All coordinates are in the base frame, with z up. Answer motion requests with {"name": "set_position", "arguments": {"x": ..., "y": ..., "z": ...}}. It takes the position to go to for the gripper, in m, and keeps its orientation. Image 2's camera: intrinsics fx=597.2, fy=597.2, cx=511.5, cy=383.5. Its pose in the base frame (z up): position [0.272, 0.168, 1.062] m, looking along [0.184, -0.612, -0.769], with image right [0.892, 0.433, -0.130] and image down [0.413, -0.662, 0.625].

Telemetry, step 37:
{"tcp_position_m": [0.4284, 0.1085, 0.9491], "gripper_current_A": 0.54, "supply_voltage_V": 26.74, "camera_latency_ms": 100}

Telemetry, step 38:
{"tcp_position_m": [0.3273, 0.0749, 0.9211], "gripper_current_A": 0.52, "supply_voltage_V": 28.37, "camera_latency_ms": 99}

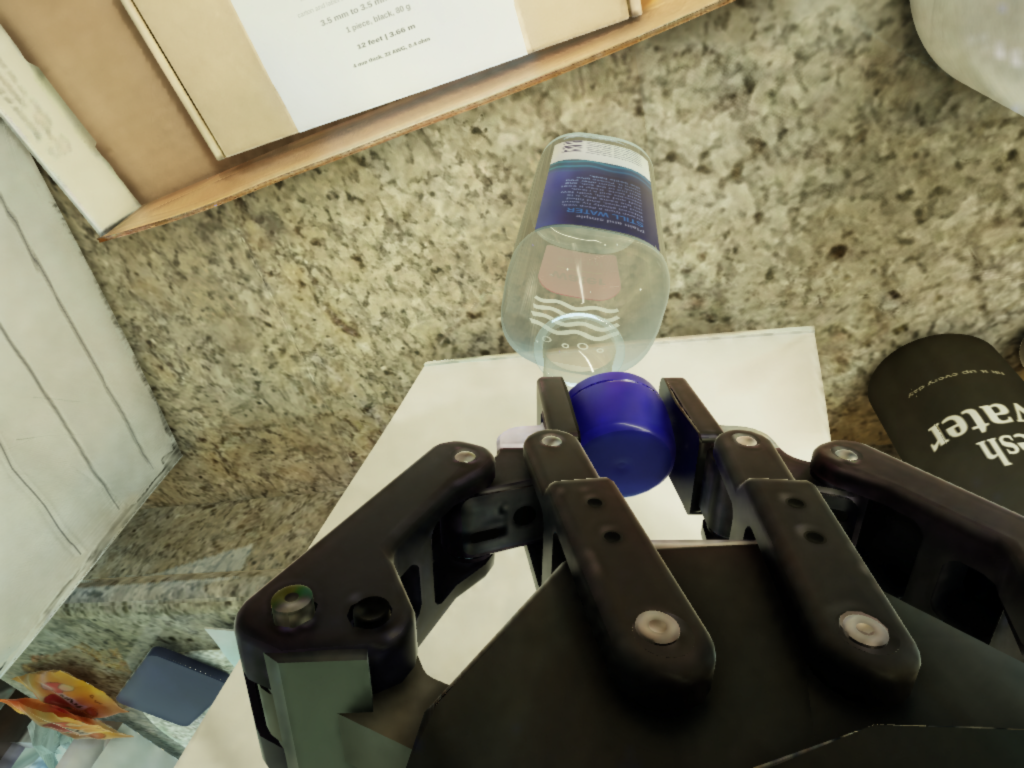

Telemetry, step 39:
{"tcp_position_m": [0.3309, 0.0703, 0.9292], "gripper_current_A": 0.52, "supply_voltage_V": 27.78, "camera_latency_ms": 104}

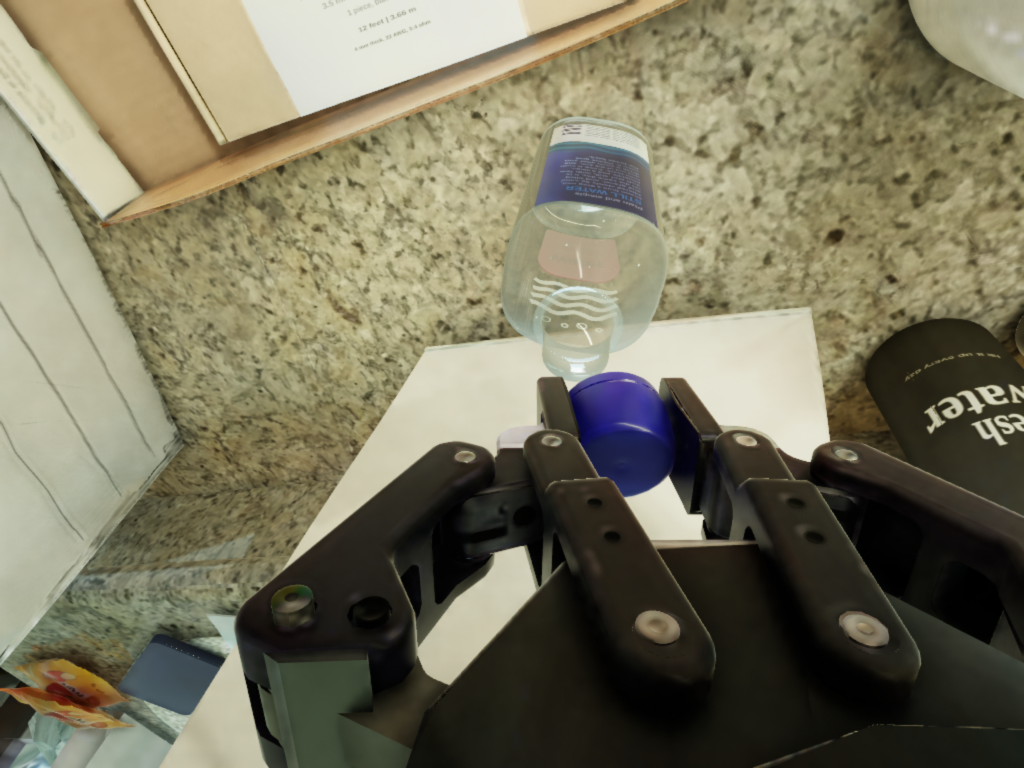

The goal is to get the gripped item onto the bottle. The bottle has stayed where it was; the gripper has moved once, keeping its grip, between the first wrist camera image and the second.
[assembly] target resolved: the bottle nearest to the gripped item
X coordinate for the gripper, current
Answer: 0.3309
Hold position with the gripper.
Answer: {"name": "set_position", "arguments": {"x": 0.3309, "y": 0.0703, "z": 0.9292}}
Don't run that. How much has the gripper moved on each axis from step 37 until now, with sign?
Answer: [-0.0975, -0.0382, -0.0199]
